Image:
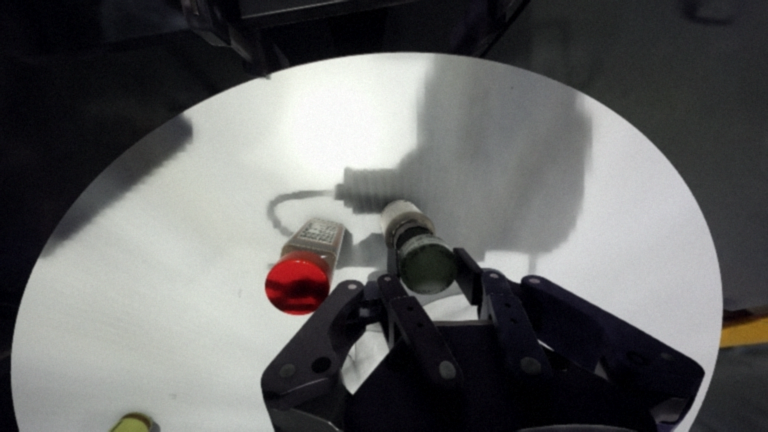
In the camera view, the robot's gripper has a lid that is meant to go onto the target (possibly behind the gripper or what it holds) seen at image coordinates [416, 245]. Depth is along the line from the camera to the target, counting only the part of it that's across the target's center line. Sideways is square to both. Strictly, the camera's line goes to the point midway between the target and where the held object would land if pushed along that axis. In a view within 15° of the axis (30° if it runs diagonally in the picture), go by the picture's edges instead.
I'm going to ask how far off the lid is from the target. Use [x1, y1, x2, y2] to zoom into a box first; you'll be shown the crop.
[390, 220, 490, 320]
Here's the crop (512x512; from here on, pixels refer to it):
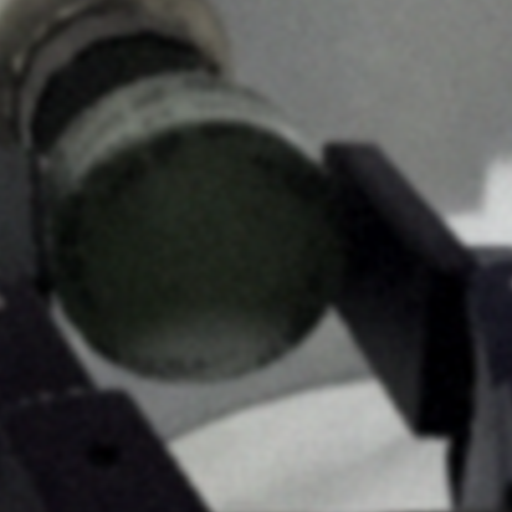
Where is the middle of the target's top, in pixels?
(133, 132)
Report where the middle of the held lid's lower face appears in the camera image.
(179, 204)
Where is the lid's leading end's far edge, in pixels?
(243, 308)
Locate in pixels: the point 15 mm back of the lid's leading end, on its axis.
(200, 260)
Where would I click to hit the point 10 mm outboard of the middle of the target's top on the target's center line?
(148, 157)
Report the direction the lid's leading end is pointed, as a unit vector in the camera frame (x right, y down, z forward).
[-0.02, -0.30, 0.95]
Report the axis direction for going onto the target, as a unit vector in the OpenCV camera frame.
[-0.09, -0.24, 0.97]
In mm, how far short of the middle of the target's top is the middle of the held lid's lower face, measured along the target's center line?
22.5 mm
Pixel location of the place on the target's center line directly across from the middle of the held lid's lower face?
(169, 191)
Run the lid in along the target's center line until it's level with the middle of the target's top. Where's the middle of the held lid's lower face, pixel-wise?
(142, 144)
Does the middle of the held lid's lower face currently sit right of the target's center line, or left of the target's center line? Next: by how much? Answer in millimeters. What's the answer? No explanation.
Right, 0.2 mm
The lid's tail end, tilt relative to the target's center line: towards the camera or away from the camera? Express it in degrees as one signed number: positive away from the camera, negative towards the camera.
+1
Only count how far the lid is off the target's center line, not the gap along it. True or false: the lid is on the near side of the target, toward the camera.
False
